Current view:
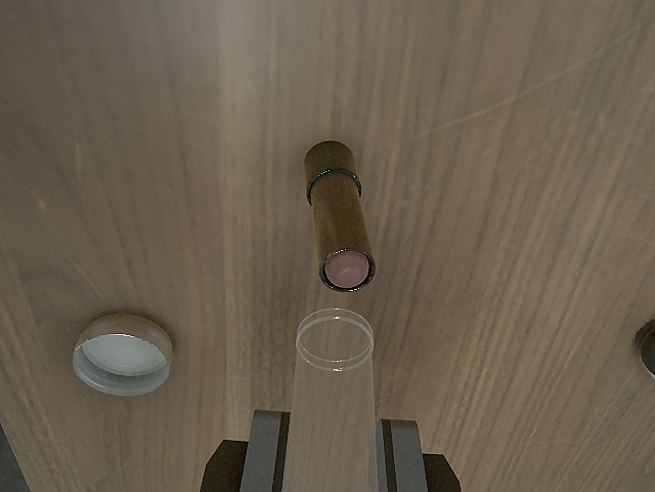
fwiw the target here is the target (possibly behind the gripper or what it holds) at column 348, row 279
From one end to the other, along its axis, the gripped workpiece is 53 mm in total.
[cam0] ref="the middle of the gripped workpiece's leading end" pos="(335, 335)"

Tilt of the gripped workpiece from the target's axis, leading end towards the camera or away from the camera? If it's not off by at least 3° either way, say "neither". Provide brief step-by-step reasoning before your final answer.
Leading end at (335, 335)
30 mm back along its center line: (331, 448)
If it were straight, that would be at (349, 449)
The difference has a component of 2.1 px towards the camera
At about 2.93 px/mm, that's 2.1 / 2.93 = 0.7 mm
Its tail end leans asin(0.7 / 30) = 1° that way, so its leading end points away from the camera
=> neither

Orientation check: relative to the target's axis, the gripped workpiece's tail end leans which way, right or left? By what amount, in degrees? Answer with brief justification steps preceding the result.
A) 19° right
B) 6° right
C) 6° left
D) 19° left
Leading end at (335, 335)
30 mm back along its center line: (331, 448)
If it were straight, that would be at (349, 449)
The difference has a component of 17.0 px left
At about 5.16 px/mm, that's 17.0 / 5.16 = 3.3 mm
Its tail end leans asin(3.3 / 30) = 6° that way, so its leading end points right
=> C

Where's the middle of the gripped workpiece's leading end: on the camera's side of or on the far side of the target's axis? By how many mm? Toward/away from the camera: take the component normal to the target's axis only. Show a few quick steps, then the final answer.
Leading end at (335, 335), target at (348, 279)
Gap along the axis ≈ 15.4 mm
Pushed straight on, it lands at (329, 292)
Its miss has a component of 10.0 px away from the camera
Scale that way ≈ 2.9 px/mm
Offset = 10.0 / 2.9 = 3.4 mm
=> Far side, 3.4 mm
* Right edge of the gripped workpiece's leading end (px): (373, 333)
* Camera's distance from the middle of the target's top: 13.8 cm
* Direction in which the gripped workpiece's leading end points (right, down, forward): [0.03, -0.59, 0.80]
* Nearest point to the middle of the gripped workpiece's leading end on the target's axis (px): (356, 322)
